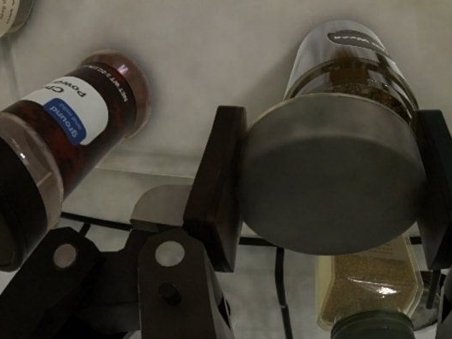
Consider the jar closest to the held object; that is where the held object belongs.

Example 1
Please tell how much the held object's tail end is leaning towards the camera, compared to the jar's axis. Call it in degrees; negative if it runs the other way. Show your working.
If it were straight, the held object would be seen about 30° from end-on
It's seen about 46° from end-on
Its tail end leans 46 - 30 = 16° further from the camera, so its leading end points nearer to the camera
So: -16
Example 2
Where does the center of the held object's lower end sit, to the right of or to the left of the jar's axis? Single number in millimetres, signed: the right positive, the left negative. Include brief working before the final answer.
Leading end at [329, 165], jar at [353, 146]
Gap along the axis ≈ 10.1 mm
Pushed straight on, it lands at [329, 146]
Its miss has a component of 24.1 px to the left
Scale that way ≈ 3.65 px/mm
Offset = 24.1 / 3.65 = 6.6 mm
So: -6.6
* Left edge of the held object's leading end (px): [241, 169]
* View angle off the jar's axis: 28 degrees
